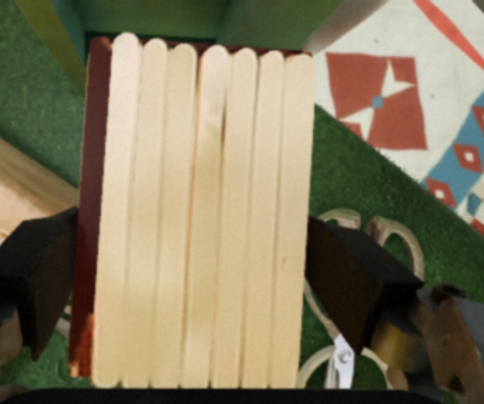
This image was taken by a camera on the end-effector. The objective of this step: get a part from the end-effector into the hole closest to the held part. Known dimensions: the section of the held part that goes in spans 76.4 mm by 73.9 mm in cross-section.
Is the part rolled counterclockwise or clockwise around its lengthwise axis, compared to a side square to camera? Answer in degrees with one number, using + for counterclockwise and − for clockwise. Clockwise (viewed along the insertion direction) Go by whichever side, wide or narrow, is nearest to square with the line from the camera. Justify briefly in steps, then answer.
Across its leading end, its midline runs from (104, 76) to (280, 87)
Square to the camera, that would run from (106, 79) to (282, 84)
So it's rolled about 5° clockwise
Answer: -5

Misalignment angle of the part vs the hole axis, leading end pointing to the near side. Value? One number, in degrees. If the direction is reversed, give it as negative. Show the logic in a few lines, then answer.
If it were straight, the part would be seen about 70° from end-on
It's seen about 69° from end-on
Its tail end leans 70 - 69 = 1° to the near side, so its leading end points to the far side
Answer: -1

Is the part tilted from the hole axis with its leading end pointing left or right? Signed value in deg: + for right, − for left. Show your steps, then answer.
Leading end at (194, 81)
50 mm back along its center line: (190, 198)
If it were straight, that would be at (192, 198)
The difference has a component of 2.6 px left
At about 2.33 px/mm, that's 2.6 / 2.33 = 1.1 mm
Its tail end leans asin(1.1 / 50) = 1° that way, so its leading end points right
Answer: 1

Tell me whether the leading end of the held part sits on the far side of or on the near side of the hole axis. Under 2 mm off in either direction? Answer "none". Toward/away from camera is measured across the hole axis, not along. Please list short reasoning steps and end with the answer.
Leading end at (194, 81), hole at (150, 39)
Gap along the axis ≈ 25.9 mm
Pushed straight in, it lands at (195, 21)
Its miss has a component of 19.4 px to the near side
Scale that way ≈ 1.15 px/mm
Offset = 19.4 / 1.15 = 16.9 mm
Answer: Near side

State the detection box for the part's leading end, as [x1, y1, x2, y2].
[83, 29, 321, 111]
